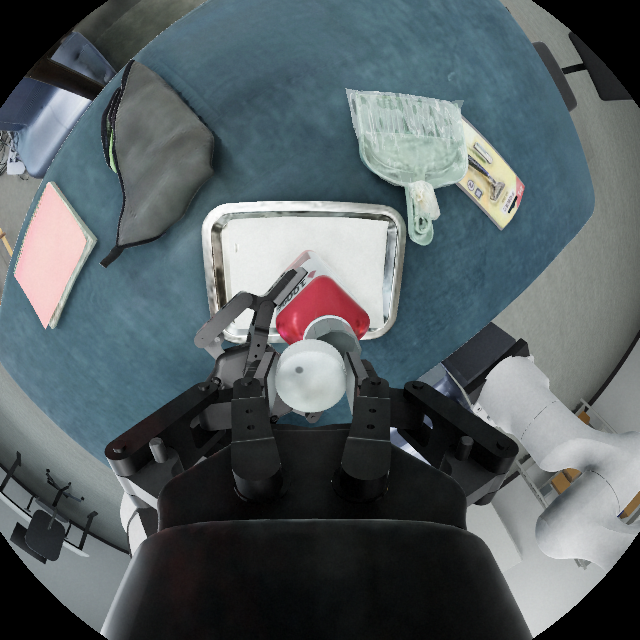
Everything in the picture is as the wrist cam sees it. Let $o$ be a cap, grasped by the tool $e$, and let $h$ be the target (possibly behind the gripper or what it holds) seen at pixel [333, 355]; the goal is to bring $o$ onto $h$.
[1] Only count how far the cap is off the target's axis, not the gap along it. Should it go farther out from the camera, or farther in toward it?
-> Farther in toward the camera, 4.2 mm.
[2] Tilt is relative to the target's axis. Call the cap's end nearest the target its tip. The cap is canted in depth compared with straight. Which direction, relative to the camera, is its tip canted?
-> Away from the camera
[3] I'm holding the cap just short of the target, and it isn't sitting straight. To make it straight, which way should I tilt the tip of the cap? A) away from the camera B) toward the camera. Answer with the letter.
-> B
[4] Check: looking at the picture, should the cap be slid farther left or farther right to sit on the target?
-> Farther right
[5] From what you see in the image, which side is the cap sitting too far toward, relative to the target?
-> The left
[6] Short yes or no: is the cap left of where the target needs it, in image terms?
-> Yes
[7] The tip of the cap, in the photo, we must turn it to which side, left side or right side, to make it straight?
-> left
